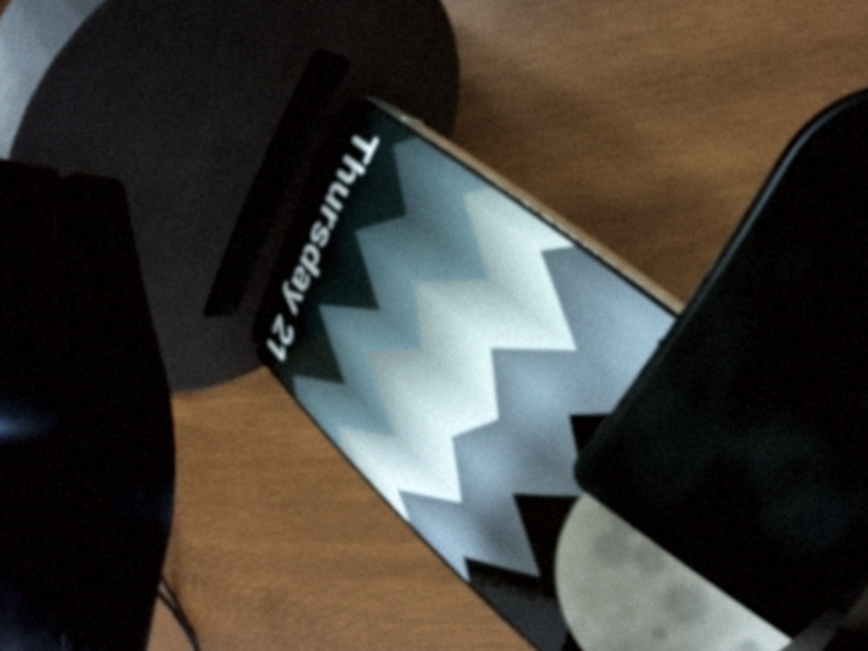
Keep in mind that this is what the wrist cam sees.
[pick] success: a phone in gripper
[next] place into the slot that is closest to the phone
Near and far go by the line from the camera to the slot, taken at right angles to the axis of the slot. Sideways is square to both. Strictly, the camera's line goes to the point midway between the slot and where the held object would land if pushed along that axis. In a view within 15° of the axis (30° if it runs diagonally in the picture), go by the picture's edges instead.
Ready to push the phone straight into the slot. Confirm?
Not yet. Twist the phone 2° clockwise, as seen from its tail end. Move the phone 2.2 mm to the near side. Then slide it straight in.

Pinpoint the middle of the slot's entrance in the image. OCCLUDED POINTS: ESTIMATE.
[268, 193]

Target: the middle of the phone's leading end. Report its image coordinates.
[300, 224]

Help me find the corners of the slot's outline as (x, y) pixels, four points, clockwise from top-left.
[316, 47], [351, 61], [235, 315], [201, 317]

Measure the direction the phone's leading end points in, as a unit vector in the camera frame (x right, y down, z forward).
[-0.70, -0.59, 0.40]

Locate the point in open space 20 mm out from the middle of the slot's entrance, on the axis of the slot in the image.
[312, 235]

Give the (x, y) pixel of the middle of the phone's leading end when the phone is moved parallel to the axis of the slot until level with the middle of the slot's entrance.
[272, 198]
